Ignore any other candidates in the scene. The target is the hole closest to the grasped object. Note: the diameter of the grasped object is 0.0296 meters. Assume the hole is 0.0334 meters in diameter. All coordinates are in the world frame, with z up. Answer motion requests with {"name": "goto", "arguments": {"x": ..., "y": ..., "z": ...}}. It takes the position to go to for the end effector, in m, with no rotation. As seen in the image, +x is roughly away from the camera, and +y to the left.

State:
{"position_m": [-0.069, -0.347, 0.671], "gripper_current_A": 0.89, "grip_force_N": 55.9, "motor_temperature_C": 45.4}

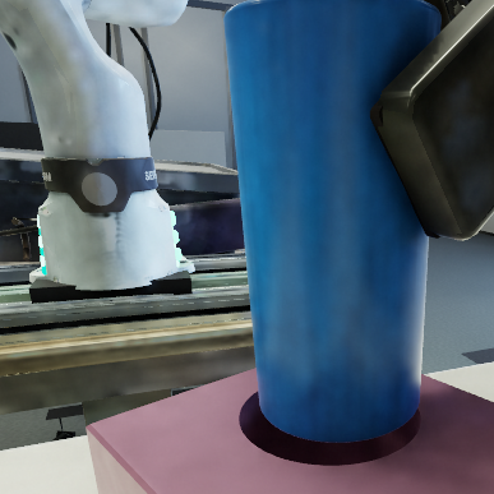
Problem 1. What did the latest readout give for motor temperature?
45.4 C

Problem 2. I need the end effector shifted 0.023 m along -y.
{"name": "goto", "arguments": {"x": -0.069, "y": -0.370, "z": 0.671}}
